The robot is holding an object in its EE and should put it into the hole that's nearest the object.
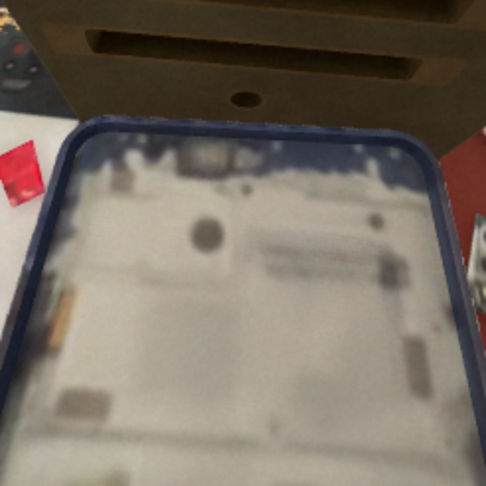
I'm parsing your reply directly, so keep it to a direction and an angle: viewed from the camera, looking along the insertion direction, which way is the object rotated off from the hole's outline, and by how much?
counterclockwise 2.5°
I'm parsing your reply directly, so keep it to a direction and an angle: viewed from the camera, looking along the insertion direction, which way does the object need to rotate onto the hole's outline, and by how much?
clockwise 2.5°
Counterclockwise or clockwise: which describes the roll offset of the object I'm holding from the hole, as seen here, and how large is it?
Counterclockwise, 2.5°.
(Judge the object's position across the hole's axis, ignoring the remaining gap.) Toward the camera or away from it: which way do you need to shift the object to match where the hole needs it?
Toward
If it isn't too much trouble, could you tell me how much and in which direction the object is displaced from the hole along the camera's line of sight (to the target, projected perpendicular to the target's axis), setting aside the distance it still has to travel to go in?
2 mm away from the camera
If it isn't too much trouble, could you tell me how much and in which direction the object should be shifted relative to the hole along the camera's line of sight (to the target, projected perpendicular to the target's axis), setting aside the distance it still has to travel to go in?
2 mm toward the camera
